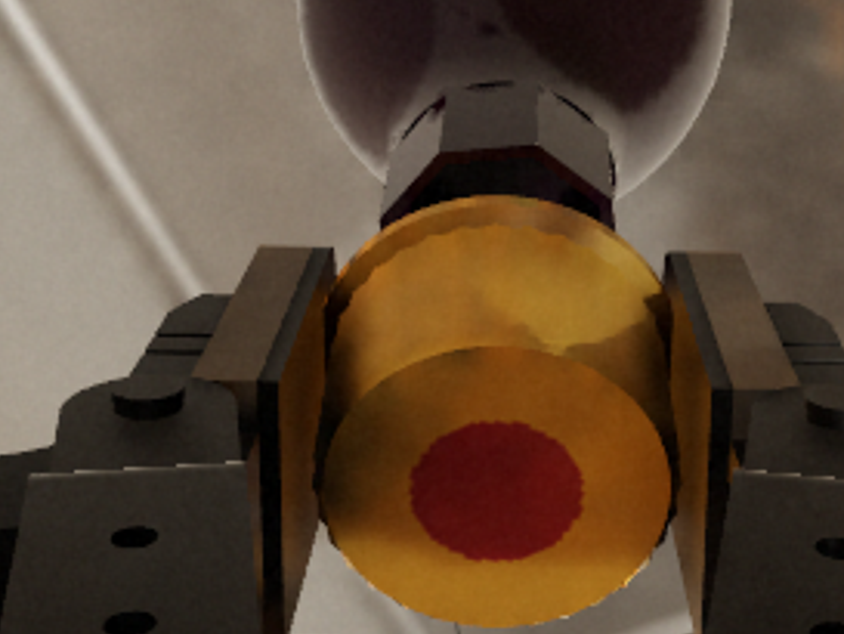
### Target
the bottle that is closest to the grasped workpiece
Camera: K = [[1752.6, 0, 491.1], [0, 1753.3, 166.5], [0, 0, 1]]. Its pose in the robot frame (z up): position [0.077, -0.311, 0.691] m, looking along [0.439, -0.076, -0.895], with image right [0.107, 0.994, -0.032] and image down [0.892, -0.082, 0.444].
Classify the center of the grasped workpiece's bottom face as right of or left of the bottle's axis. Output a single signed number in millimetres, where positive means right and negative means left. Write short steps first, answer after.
Leading end at (497,356), bottle at (500,252)
Gap along the axis ≈ 25.9 mm
Pushed straight on, it lands at (504,221)
Its miss has a component of 2.2 px right
Scale that way ≈ 9.58 px/mm
Offset = 2.2 / 9.58 = 0.2 mm
So: 0.2
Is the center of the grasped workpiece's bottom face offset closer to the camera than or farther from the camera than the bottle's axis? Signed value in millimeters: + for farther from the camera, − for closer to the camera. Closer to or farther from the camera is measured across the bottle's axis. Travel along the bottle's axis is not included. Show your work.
Leading end at (497,356), bottle at (500,252)
Gap along the axis ≈ 25.9 mm
Pushed straight on, it lands at (504,221)
Its miss has a component of 31.1 px closer to the camera
Scale that way ≈ 8.41 px/mm
Offset = 31.1 / 8.41 = 3.7 mm
So: -3.7
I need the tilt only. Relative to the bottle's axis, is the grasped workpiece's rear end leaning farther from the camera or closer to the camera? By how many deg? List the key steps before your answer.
Leading end at (497,356)
10 mm back along its center line: (497,420)
If it were straight, that would be at (494,419)
The difference has a component of 0.9 px farther from the camera
At about 9.72 px/mm, that's 0.9 / 9.72 = 0.1 mm
Its rear end leans asin(0.1 / 10) = 1° that way, so its leading end points closer to the camera
So: 1° farther
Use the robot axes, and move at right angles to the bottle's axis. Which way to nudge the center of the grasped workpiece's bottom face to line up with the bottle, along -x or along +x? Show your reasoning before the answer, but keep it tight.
Move right ≈ -0.2 mm, along [0.15, 0.99, 0.00]
Move farther from the camera ≈ 3.7 mm, along [0.99, -0.15, 0.00]
x: -0.2 × 0.15 + 3.7 × 0.99 = 3.6 mm
So: +x
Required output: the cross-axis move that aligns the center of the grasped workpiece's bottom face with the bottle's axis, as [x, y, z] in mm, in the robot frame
[3.6, -0.8, 0.0]
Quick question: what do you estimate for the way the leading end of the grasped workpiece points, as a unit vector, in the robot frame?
[-0.01, -0.02, -1.00]
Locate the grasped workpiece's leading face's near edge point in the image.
(506,195)
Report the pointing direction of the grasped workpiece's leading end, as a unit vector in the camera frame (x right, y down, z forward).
[0.01, -0.45, 0.89]
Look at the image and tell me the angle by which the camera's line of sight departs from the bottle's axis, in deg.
29
